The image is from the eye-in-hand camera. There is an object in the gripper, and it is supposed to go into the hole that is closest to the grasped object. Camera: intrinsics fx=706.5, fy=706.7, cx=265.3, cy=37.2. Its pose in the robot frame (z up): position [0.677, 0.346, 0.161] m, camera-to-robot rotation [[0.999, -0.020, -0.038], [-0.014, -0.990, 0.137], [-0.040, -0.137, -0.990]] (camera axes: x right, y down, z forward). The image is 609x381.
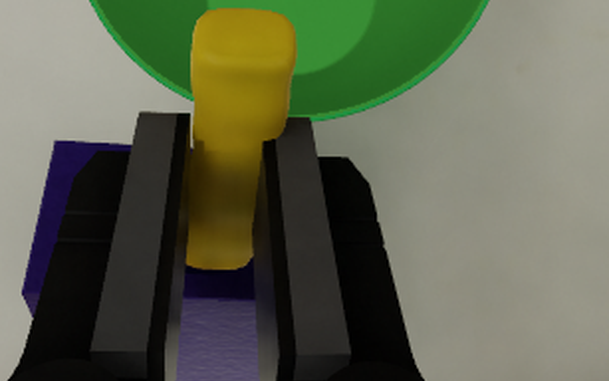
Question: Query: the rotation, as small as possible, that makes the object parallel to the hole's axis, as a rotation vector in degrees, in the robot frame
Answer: [4, -1, 0]
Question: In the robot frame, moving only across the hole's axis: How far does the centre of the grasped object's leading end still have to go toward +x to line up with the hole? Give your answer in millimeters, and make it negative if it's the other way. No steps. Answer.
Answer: -2.3
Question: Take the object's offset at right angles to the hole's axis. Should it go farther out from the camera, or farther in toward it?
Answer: Farther out from the camera, 1.5 mm.
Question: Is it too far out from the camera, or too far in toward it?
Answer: Too far in toward the camera, 1.5 mm.
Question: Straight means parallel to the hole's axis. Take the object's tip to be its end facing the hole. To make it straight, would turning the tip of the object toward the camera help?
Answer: No
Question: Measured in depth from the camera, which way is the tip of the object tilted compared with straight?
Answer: Toward the camera
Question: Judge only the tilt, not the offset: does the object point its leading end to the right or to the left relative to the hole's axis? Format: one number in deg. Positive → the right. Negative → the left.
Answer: 0
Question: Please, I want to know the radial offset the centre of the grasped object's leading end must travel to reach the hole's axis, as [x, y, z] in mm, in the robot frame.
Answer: [-2.3, 1.5, -0.5]
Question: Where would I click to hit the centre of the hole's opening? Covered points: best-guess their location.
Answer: [201, 243]
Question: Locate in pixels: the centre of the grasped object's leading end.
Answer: [215, 246]
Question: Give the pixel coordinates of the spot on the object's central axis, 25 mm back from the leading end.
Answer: [226, 163]
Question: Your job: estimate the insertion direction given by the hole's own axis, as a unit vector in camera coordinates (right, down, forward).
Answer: [-0.11, 0.63, 0.77]
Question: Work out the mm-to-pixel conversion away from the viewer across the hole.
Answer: 5.6
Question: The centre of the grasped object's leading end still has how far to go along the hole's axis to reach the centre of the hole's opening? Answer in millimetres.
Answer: 2.8 mm
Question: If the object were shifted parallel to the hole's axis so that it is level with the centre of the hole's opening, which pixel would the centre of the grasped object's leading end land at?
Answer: [214, 253]
